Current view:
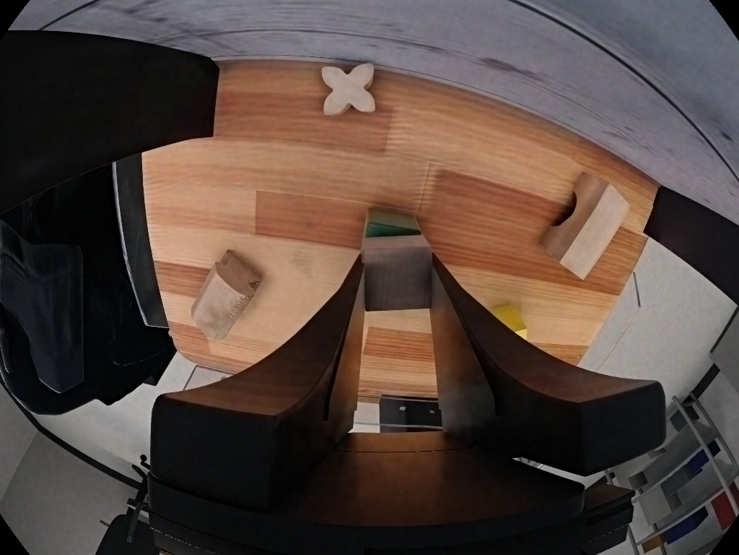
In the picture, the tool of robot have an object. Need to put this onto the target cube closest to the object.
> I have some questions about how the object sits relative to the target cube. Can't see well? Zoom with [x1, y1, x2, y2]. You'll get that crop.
[330, 200, 450, 320]
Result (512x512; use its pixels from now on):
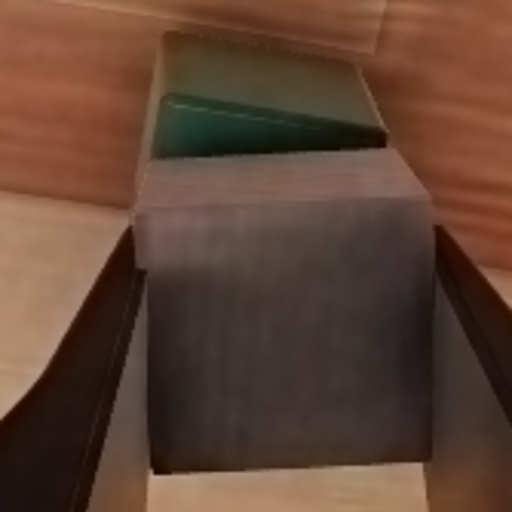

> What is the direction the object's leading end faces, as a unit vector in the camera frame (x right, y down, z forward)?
[0.04, -0.31, 0.95]

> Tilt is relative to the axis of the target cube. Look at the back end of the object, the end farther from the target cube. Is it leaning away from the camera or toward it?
Toward it

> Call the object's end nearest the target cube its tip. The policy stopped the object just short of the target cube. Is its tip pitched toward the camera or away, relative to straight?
Its tip is pitched away from the camera.

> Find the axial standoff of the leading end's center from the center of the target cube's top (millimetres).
3.9

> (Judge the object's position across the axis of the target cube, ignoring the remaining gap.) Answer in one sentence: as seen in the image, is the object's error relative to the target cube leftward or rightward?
Its error is rightward.

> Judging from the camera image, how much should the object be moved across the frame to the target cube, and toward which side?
1.9 mm toward the left

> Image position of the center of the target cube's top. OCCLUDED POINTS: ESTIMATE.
[254, 224]

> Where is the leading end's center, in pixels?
[277, 270]

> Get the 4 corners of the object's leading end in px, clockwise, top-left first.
[148, 158], [395, 146], [398, 377], [164, 388]

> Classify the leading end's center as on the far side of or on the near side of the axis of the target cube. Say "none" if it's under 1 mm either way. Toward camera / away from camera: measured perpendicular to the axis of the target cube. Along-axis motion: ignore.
far side

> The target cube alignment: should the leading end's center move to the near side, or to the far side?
near side

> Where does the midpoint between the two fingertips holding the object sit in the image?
[275, 244]

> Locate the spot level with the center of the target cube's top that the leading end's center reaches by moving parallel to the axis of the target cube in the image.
[275, 255]

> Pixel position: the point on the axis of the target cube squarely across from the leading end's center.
[256, 238]

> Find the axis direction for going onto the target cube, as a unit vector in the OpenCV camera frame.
[0.00, -0.50, 0.86]

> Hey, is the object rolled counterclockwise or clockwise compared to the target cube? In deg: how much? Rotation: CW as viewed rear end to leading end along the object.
13° counterclockwise

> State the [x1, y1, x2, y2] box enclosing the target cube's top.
[122, 93, 394, 343]

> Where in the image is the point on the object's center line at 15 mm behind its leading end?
[282, 306]
